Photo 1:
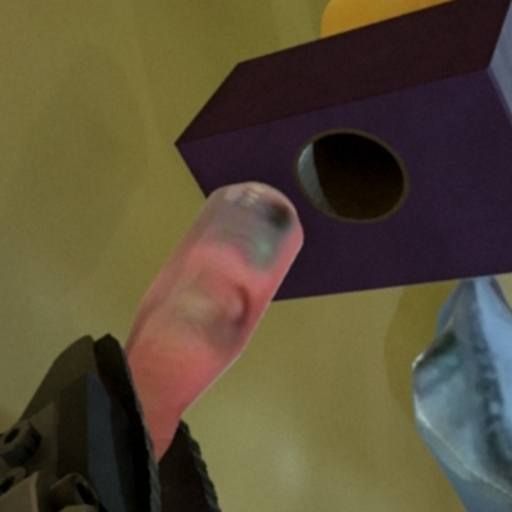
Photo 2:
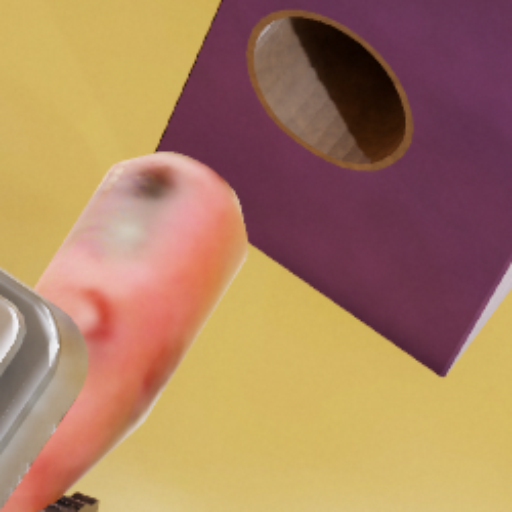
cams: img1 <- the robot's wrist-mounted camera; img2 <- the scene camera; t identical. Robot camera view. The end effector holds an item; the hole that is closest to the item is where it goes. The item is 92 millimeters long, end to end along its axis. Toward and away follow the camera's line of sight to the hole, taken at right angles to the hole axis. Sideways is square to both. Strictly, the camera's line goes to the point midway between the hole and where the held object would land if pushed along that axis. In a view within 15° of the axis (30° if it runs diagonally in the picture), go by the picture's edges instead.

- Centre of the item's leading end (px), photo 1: [264, 206]
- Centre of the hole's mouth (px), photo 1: [350, 177]
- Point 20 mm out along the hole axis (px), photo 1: [322, 234]
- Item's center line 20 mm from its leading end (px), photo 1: [221, 276]
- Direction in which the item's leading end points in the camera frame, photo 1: [0.43, -0.57, 0.70]
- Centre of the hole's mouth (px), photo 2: [330, 91]
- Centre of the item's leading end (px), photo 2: [194, 188]
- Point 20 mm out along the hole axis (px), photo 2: [251, 187]
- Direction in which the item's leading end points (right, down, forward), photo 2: [0.46, -0.74, 0.49]
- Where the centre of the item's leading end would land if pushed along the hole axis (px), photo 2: [261, 108]
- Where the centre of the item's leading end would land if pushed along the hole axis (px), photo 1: [291, 160]
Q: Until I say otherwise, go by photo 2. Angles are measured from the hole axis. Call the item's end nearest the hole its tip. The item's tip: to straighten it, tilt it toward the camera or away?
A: Away, by 7°.
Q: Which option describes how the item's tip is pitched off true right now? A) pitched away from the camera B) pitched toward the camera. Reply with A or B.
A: B
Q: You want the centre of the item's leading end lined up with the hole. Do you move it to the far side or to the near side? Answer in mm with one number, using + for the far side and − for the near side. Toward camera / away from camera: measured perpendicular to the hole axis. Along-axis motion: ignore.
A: -13
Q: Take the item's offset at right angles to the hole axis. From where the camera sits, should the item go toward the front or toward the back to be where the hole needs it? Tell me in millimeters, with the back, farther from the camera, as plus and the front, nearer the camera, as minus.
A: -13 mm
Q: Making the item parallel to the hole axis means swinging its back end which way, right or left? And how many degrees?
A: 6° left
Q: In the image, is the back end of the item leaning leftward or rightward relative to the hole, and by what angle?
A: Rightward, 6°
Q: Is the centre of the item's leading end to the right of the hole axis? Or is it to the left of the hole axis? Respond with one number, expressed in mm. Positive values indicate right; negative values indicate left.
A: -6
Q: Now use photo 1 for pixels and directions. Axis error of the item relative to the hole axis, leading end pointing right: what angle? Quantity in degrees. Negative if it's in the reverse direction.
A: 1
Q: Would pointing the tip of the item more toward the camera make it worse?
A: Yes
